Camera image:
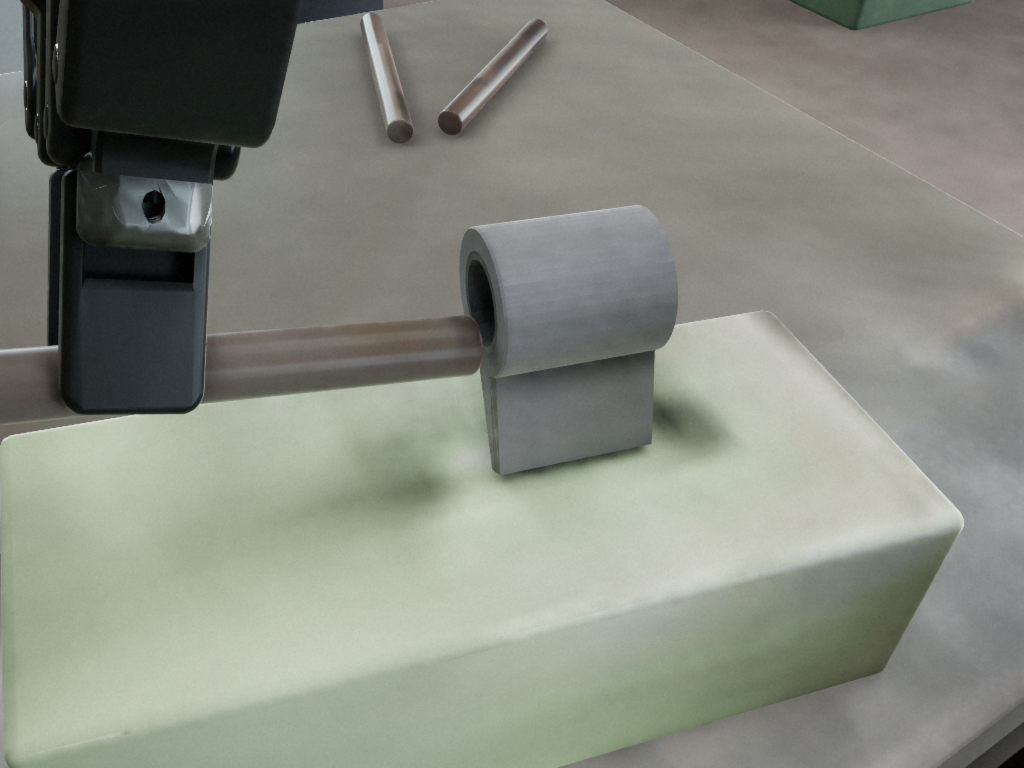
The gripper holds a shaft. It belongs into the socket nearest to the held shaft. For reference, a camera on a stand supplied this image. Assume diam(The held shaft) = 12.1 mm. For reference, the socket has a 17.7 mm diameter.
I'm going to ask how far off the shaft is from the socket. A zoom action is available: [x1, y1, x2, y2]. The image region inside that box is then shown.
[310, 240, 590, 520]
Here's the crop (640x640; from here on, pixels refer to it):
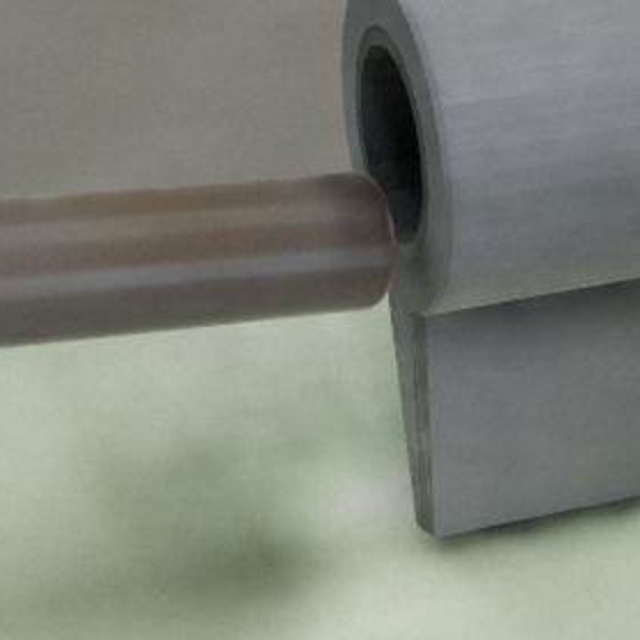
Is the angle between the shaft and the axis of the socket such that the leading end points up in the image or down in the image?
down
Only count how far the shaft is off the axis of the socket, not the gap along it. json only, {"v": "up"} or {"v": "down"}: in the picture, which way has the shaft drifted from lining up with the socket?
{"v": "down"}
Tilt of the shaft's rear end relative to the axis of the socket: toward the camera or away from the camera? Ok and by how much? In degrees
toward, 11°
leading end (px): [369, 240]
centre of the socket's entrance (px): [390, 144]
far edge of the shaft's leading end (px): [340, 242]
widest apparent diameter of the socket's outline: 204 px
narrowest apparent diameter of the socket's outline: 54 px
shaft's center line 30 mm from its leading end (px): [37, 269]
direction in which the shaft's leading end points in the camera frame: [0.88, -0.10, 0.46]
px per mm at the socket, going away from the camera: 3.0
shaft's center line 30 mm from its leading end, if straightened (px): [27, 296]
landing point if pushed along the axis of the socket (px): [404, 234]
